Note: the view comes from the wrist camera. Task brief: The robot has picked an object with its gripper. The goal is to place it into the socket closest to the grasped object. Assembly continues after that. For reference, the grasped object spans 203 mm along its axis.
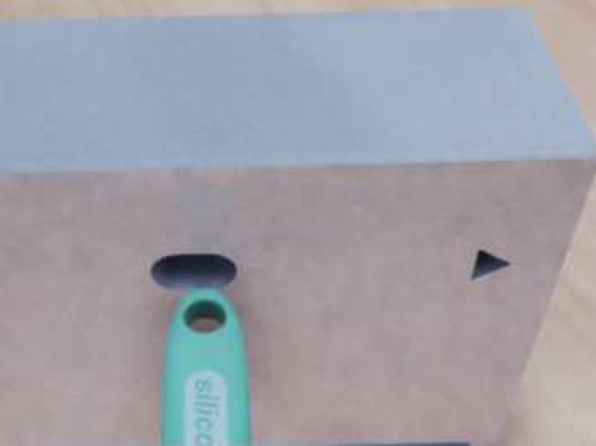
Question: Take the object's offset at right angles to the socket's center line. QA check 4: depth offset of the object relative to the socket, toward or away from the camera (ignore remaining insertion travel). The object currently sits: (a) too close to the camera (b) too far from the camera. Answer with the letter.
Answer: b
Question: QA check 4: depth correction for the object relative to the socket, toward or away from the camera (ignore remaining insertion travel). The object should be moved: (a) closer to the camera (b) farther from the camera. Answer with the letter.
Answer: a
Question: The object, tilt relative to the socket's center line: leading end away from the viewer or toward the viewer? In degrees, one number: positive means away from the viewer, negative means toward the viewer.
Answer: -5
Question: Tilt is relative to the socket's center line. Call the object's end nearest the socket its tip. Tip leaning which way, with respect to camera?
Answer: Toward the camera.
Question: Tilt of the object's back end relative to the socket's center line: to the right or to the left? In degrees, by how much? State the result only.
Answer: 0°
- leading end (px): (204, 291)
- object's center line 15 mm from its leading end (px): (205, 357)
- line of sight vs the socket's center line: 44°
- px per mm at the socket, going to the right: 5.4
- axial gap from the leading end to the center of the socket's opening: 3 mm
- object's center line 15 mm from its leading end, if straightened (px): (206, 352)
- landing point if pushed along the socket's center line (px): (204, 282)
